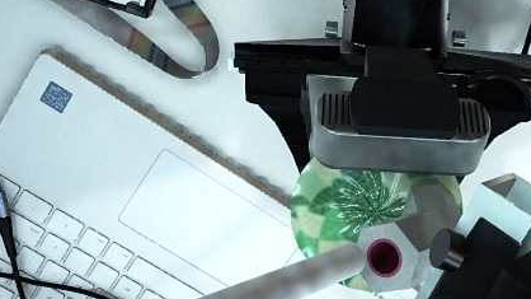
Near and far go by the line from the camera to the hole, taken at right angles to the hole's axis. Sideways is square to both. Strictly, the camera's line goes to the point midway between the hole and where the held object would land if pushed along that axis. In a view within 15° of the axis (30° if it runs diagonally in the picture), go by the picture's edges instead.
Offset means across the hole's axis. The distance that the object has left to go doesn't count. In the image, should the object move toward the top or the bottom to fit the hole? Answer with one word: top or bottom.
bottom

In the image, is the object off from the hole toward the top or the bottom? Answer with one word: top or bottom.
top

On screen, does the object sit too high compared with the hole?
Yes

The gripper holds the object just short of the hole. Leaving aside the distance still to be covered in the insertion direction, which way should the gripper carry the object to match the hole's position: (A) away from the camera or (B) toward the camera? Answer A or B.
A

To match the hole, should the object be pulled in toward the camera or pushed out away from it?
Pushed out
